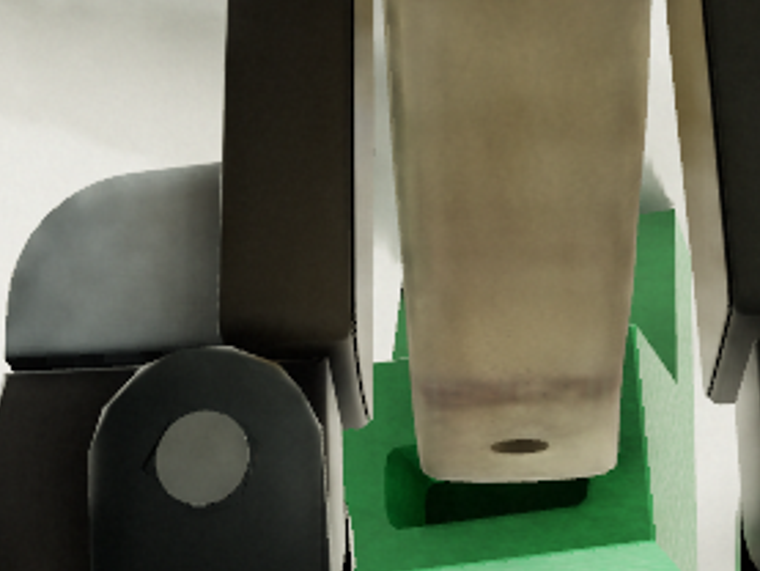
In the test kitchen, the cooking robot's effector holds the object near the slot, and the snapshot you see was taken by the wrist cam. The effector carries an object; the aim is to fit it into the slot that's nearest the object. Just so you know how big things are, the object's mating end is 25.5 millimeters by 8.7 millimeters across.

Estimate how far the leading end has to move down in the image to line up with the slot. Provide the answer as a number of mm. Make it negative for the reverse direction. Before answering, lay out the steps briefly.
Leading end at (521, 450), slot at (485, 476)
Gap along the axis ≈ 1.1 mm
Pushed straight in, it lands at (523, 453)
Its miss has a component of 20.0 px up in the image
Scale that way ≈ 7.68 px/mm
Offset = 20.0 / 7.68 = 2.6 mm
So: 2.6
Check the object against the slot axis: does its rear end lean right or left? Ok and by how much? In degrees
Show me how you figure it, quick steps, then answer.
Leading end at (521, 450)
50 mm back along its center line: (520, 335)
If it were straight, that would be at (403, 328)
The difference has a component of 112.9 px right
At about 8.68 px/mm, that's 112.9 / 8.68 = 13.0 mm
Its rear end leans asin(13.0 / 50) = 15° that way, so its leading end points left
So: 15 deg right
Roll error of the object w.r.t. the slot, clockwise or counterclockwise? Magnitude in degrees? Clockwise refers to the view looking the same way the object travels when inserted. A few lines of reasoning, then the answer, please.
Across its leading end, its midline runs from (452, 453) to (589, 448)
Matched to the slot, that would run from (452, 454) to (589, 446)
So it's rolled about 2° clockwise
So: 2 deg clockwise
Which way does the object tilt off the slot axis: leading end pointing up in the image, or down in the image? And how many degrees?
2 deg up
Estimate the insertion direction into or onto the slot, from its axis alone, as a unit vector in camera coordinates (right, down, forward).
[0.27, 0.51, 0.82]
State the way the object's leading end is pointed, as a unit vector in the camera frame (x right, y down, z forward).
[0.02, 0.51, 0.86]
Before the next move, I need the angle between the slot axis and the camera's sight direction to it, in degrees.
22
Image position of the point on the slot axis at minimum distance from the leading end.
(482, 473)
